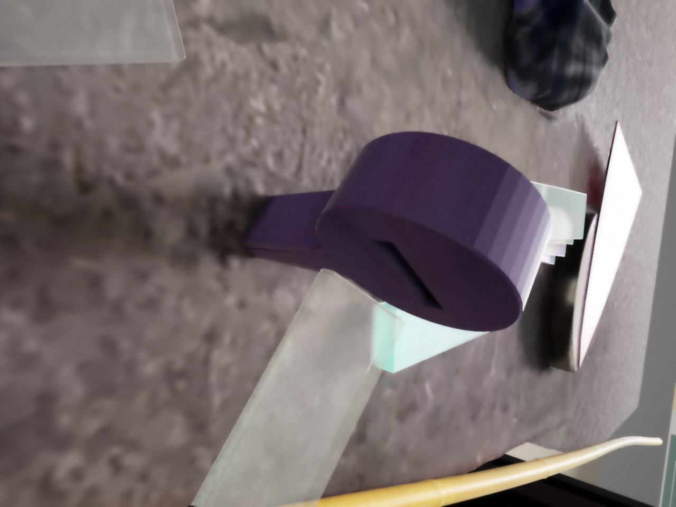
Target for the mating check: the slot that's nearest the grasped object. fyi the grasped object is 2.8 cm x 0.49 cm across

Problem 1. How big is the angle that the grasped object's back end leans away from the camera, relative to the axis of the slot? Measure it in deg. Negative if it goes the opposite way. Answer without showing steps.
9
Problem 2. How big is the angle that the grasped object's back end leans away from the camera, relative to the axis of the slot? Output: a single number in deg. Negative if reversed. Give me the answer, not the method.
9
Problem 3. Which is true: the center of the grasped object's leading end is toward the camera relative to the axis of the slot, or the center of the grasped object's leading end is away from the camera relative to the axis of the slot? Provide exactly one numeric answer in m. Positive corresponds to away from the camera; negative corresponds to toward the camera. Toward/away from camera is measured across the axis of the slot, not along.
0.004
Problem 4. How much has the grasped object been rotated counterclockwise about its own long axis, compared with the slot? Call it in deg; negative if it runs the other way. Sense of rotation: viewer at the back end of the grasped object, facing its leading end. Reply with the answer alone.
9
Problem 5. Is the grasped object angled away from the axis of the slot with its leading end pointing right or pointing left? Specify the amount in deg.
0 degrees
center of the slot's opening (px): (409, 277)
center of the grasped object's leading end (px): (366, 295)
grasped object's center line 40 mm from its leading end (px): (286, 451)
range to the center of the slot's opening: 10.3 cm
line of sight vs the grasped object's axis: 81 degrees
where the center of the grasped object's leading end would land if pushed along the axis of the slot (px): (380, 270)
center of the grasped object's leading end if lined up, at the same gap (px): (395, 304)
